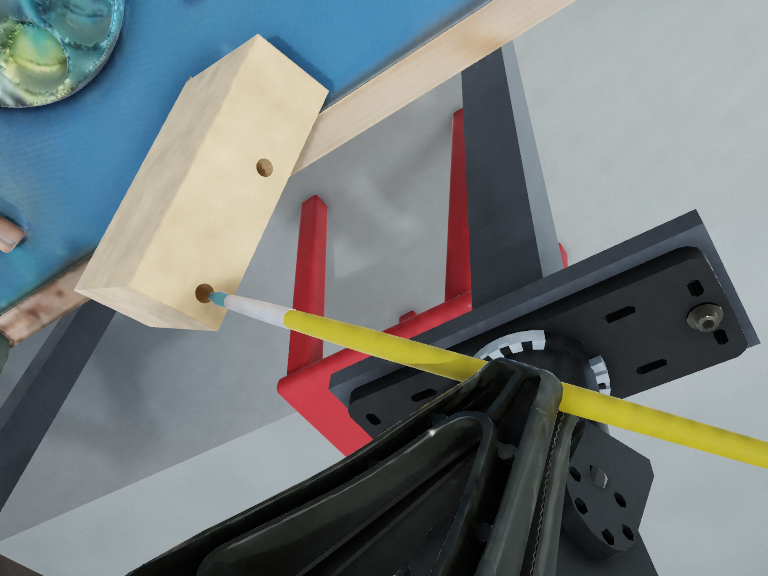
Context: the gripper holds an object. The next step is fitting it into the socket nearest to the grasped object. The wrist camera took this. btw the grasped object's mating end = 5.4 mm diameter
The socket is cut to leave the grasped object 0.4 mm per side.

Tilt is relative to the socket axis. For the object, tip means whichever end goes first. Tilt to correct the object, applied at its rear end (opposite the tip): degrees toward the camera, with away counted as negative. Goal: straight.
4°
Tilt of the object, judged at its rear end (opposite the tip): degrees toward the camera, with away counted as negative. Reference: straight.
-4°
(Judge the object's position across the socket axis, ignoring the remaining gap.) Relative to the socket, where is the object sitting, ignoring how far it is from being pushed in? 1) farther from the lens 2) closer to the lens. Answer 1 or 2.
1
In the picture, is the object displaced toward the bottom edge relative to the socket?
Yes
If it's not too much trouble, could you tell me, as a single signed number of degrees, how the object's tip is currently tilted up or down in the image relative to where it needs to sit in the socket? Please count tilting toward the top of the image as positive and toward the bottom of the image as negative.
+9°
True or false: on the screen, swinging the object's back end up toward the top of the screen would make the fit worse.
False
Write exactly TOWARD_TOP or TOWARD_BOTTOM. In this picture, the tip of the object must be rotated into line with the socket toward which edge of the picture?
TOWARD_BOTTOM
